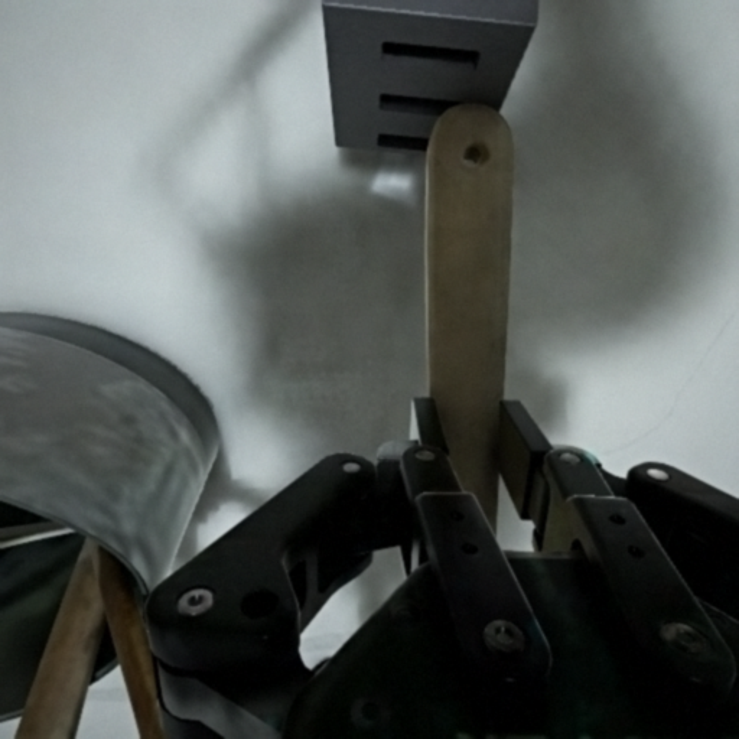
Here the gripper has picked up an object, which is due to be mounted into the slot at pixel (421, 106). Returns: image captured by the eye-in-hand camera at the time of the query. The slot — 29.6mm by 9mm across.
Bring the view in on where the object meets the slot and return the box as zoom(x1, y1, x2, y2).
zoom(270, 40, 620, 390)
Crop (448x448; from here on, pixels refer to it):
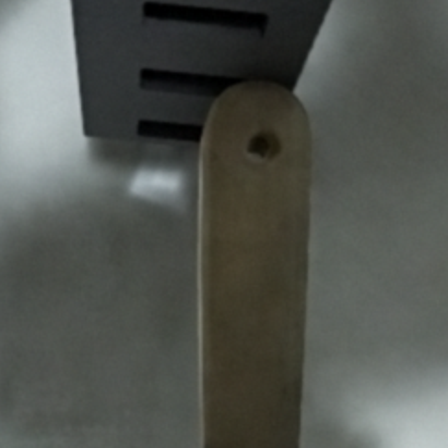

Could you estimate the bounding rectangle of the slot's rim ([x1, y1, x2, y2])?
[138, 67, 250, 100]

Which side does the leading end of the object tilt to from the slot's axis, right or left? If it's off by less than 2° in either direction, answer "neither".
Left

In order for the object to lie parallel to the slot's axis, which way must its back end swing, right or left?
Left

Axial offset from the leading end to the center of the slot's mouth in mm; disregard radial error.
1.1 mm

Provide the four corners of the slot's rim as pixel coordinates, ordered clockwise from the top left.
(139, 67), (250, 79), (243, 100), (138, 89)

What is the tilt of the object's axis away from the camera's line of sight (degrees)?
60°

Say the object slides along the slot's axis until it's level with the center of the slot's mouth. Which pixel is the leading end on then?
(256, 83)

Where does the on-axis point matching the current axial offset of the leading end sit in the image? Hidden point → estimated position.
(192, 88)

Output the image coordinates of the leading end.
(256, 87)

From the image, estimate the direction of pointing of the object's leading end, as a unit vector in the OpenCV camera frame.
[0.03, -1.00, 0.05]

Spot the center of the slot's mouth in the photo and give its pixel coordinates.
(193, 84)

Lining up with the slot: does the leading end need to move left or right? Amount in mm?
Left, 17.1 mm

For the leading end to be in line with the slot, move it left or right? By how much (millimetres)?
Left, 17.1 mm

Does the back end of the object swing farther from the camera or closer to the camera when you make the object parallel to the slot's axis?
Closer

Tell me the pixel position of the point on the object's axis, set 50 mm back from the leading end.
(252, 272)
